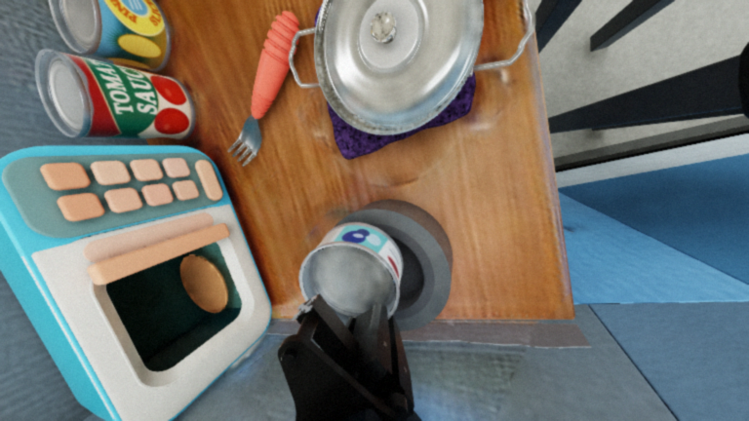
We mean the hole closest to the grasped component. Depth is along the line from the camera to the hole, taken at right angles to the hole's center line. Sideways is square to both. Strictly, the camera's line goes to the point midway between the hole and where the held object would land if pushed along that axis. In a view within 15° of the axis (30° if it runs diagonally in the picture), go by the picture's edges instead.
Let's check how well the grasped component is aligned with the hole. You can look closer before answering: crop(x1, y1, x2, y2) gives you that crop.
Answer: crop(270, 140, 470, 340)
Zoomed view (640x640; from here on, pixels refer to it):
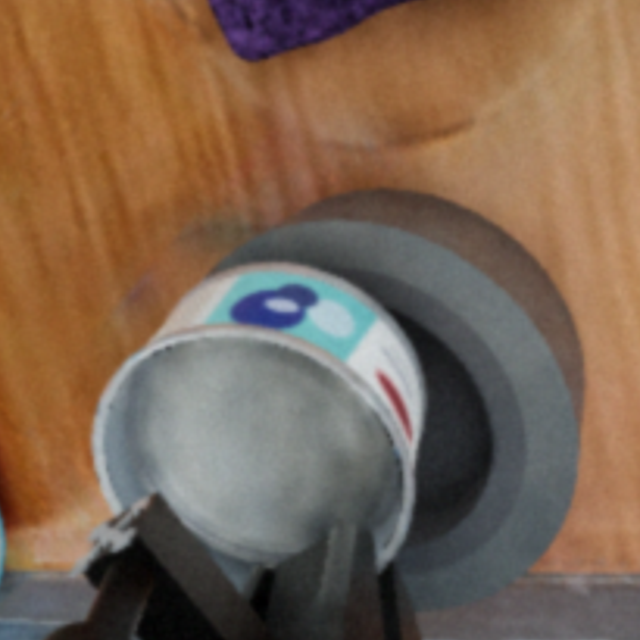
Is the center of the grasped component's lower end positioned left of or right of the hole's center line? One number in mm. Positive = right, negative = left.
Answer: -18.2
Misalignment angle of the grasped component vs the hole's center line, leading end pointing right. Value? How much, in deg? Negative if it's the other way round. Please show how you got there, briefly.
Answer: Leading end at [287, 389]
30 mm back along its center line: [250, 470]
If it were straight, that would be at [226, 457]
The difference has a component of 26.5 px right
At about 5.01 px/mm, that's 26.5 / 5.01 = 5.3 mm
Its tail end leans asin(5.3 / 30) = 10° that way, so its leading end points left
Final answer: -10
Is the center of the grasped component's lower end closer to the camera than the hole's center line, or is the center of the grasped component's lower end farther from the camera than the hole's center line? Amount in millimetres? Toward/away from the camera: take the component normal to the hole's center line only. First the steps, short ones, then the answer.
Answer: Leading end at [287, 389], hole at [353, 428]
Gap along the axis ≈ 8.0 mm
Pushed straight in, it lands at [300, 374]
Its miss has a component of 8.5 px closer to the camera
Scale that way ≈ 3.38 px/mm
Offset = 8.5 / 3.38 = 2.5 mm
Final answer: 2.5 mm closer
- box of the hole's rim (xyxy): [230, 297, 491, 548]
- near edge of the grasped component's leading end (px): [360, 287]
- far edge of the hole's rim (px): [286, 510]
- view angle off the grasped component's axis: 35 deg
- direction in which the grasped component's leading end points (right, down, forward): [0.19, -0.33, 0.92]
